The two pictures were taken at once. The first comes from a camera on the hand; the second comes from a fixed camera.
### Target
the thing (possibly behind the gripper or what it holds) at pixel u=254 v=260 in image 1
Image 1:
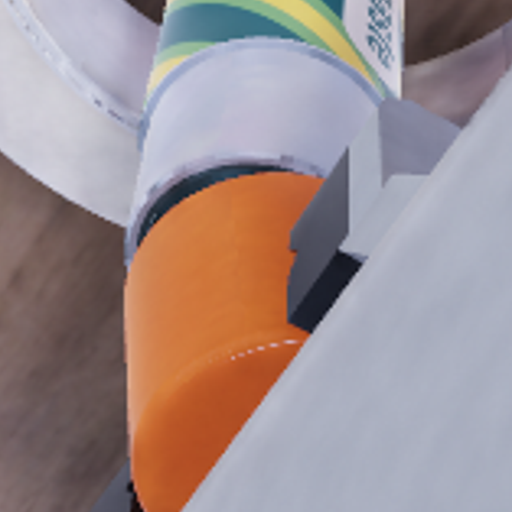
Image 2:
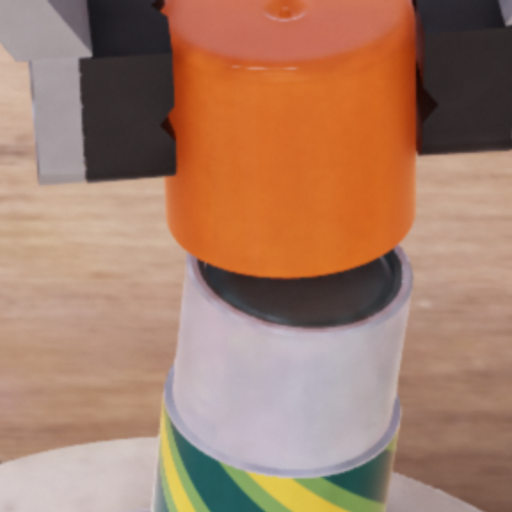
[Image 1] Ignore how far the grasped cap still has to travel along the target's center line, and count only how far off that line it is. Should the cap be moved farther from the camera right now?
Yes
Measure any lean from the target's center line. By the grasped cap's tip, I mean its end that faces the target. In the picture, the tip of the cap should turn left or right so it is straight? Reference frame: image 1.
right
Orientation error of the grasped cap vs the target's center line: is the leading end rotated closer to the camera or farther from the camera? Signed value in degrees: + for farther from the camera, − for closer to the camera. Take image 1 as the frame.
4
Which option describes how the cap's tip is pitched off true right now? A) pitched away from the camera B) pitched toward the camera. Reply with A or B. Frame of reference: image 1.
A
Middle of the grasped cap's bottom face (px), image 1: (271, 295)
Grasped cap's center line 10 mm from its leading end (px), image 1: (280, 360)
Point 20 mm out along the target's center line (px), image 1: (236, 400)
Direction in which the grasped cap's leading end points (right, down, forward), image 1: [-0.13, -0.53, 0.84]
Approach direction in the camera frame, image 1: [0.01, -0.57, 0.82]
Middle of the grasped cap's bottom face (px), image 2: (290, 212)
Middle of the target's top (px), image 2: (300, 264)
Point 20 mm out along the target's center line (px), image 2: (320, 109)
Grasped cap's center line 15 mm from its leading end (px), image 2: (287, 87)
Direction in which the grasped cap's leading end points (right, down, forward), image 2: [0.06, 0.83, 0.56]
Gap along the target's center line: 5.8 mm
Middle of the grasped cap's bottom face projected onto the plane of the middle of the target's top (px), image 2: (285, 255)
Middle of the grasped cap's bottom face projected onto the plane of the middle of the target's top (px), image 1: (275, 257)
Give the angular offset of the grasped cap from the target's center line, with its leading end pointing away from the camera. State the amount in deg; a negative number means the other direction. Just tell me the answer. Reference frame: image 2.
-4
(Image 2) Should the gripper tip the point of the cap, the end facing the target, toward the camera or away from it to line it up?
Away from it
